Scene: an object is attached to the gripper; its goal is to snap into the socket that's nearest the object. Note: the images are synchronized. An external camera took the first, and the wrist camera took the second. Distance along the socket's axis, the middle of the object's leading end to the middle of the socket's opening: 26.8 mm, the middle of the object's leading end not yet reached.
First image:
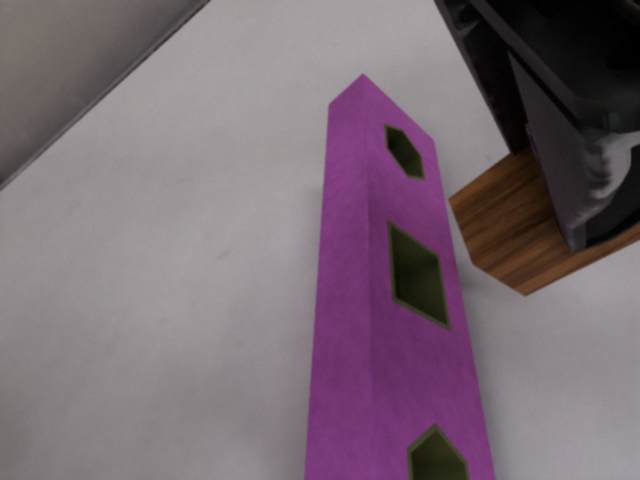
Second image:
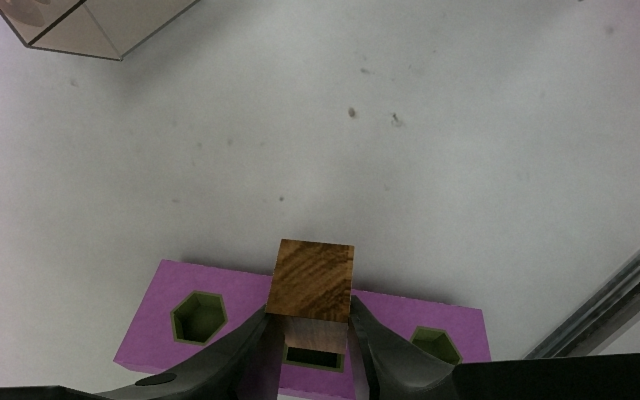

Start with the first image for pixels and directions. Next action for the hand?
Swing the object's tail end 9° toward the bottom of the picture, pivoting on its leading end. Then push it straight in.
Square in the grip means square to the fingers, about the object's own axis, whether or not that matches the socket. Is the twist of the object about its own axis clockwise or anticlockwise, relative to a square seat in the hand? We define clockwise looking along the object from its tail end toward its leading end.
Clockwise
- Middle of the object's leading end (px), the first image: (485, 247)
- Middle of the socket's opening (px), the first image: (418, 275)
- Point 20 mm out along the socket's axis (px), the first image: (466, 255)
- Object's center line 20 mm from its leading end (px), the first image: (541, 212)
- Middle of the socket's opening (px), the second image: (316, 335)
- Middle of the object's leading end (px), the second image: (320, 320)
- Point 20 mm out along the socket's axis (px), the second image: (319, 324)
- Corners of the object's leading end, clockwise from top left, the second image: (297, 289), (350, 295), (346, 354), (287, 346)
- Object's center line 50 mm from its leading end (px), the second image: (313, 285)
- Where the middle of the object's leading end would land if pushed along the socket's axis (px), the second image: (315, 334)
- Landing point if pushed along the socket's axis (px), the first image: (419, 274)
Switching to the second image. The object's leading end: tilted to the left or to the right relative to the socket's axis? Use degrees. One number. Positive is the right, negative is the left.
7
